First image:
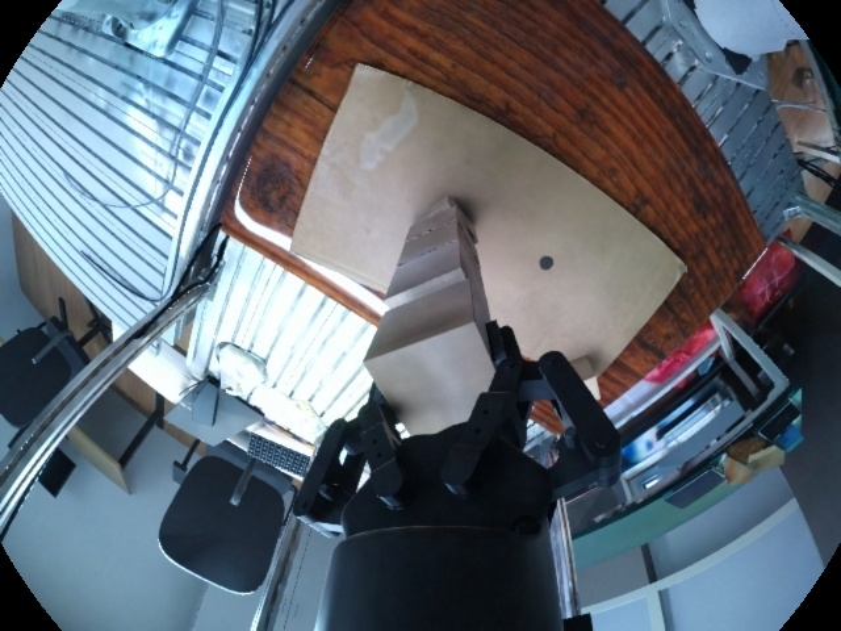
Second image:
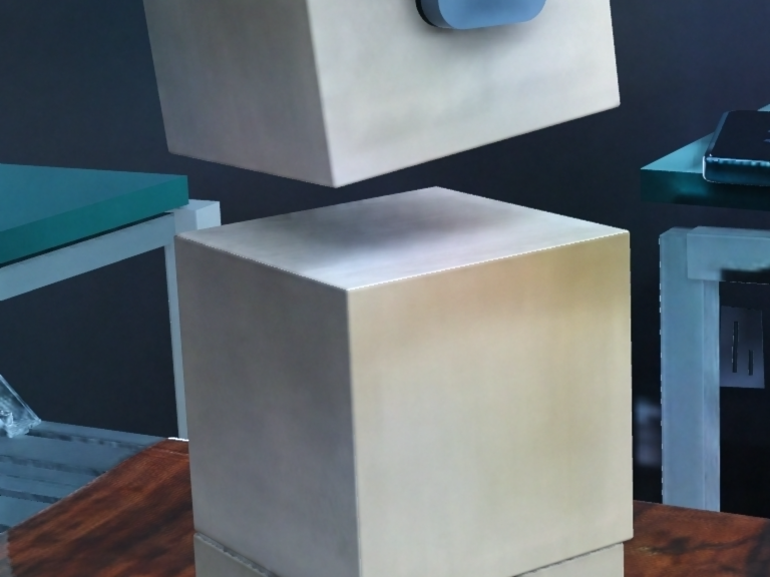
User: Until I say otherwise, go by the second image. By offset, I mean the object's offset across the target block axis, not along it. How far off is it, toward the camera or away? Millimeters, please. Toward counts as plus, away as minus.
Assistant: -3.7 mm

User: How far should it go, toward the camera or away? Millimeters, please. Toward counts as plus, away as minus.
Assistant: +3.7 mm

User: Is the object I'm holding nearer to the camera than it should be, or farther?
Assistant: It's farther than it should be.

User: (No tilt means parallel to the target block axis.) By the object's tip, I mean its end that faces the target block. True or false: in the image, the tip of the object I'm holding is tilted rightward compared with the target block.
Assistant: True

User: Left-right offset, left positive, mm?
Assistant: 0.7 mm

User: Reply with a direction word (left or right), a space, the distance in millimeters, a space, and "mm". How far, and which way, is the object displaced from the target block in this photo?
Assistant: left 0.7 mm

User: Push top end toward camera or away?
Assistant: away

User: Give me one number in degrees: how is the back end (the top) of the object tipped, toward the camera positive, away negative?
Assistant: +2°

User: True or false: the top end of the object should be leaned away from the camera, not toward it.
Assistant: True
